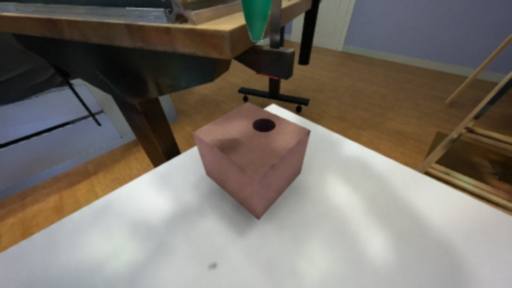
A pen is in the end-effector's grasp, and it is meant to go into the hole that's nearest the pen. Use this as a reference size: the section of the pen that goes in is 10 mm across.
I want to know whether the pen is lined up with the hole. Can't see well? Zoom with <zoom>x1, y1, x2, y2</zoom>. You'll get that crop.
<zoom>170, 0, 390, 220</zoom>
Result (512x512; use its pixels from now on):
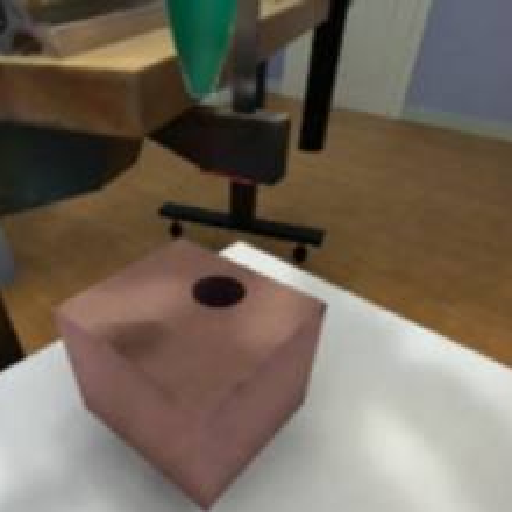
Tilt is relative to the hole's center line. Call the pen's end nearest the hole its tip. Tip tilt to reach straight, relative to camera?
6.7° away from the camera.
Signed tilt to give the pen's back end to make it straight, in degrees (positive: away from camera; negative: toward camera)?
-6.7°
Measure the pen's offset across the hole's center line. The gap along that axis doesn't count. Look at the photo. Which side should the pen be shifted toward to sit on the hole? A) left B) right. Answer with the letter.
B
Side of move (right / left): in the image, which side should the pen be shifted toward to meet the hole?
Right
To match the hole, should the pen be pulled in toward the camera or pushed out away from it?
Pushed out
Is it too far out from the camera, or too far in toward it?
Too far in toward the camera, 2.9 mm.
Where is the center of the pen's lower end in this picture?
[201, 97]
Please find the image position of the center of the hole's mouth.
[218, 290]
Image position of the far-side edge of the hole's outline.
[218, 275]
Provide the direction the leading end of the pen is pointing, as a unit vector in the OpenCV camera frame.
[0.00, 0.81, 0.58]
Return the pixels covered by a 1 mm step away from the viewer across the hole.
3.0
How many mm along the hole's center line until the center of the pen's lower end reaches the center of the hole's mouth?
34.8 mm
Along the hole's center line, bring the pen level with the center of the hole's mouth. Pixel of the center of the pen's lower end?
[204, 299]
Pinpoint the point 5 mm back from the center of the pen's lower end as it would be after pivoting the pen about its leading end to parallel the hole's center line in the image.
[200, 53]
